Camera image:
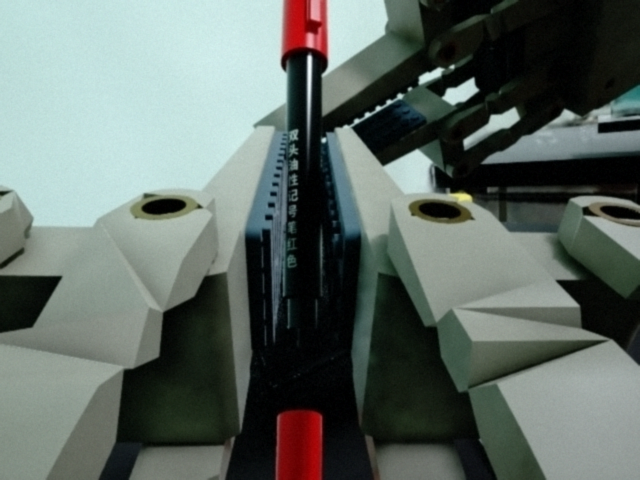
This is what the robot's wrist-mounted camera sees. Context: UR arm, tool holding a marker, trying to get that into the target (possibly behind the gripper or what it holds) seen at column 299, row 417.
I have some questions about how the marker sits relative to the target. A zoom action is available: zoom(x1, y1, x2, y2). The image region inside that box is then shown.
zoom(180, 220, 410, 450)
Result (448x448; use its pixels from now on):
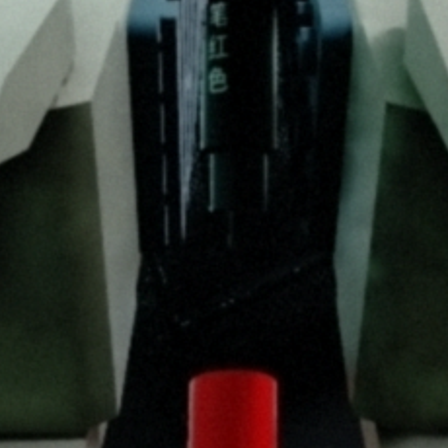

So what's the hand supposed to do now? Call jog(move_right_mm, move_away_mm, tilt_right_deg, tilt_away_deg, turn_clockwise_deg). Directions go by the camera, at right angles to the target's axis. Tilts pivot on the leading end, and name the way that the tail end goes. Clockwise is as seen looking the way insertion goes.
jog(-0.2, 6.0, 1, 24, 0)

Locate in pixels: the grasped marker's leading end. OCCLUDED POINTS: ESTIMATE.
(237, 251)

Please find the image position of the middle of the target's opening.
(233, 384)

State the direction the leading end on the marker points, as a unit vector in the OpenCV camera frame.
[0.00, 0.96, -0.27]

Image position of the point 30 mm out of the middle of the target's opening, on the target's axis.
(237, 151)

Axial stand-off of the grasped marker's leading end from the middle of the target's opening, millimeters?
12.9 mm

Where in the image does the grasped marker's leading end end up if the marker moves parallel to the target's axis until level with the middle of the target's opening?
(235, 366)

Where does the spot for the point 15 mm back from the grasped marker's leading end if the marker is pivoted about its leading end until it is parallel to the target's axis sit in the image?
(239, 141)

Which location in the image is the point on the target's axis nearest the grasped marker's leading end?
(235, 273)

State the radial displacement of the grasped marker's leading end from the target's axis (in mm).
6.0 mm
